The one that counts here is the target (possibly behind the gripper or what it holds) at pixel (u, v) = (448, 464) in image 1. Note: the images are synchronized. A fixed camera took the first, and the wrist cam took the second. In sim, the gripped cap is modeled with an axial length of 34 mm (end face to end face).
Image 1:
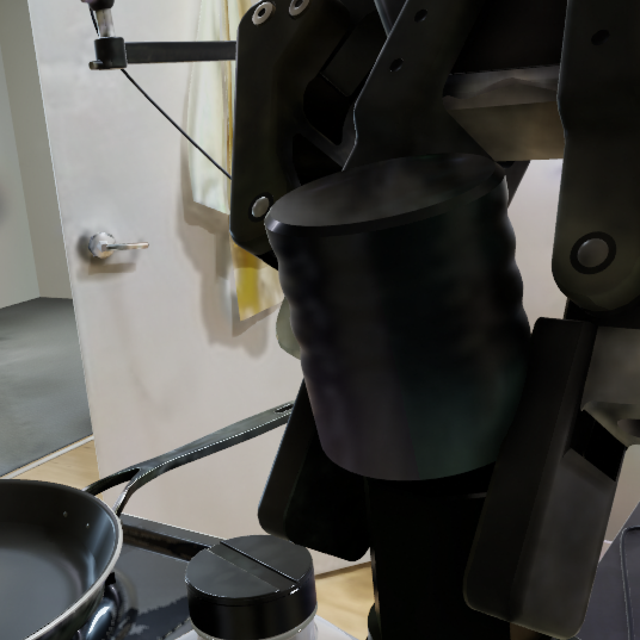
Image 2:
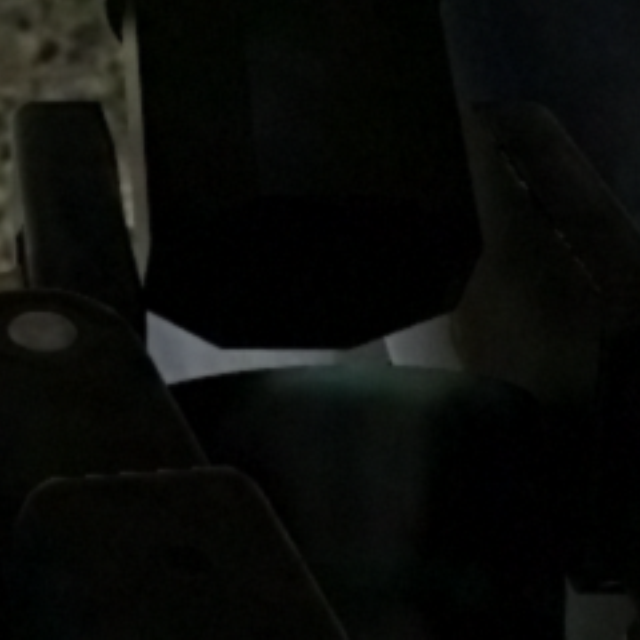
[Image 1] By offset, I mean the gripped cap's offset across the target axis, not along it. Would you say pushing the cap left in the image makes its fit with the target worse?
Yes
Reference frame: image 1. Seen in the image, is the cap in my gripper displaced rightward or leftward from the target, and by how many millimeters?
Leftward, 2.3 mm
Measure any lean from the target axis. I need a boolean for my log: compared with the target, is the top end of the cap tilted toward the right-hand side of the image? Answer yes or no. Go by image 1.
no
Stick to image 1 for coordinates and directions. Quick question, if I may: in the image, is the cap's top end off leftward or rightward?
It is off 6° leftward.
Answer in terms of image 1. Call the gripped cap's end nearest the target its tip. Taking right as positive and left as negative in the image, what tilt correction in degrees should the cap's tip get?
-6°
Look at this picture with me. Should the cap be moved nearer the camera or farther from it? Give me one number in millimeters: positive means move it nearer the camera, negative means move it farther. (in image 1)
-4.0 mm
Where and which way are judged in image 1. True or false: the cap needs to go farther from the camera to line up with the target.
True
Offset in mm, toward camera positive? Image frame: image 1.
4.0 mm
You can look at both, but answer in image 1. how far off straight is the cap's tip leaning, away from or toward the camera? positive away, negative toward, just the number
+9°
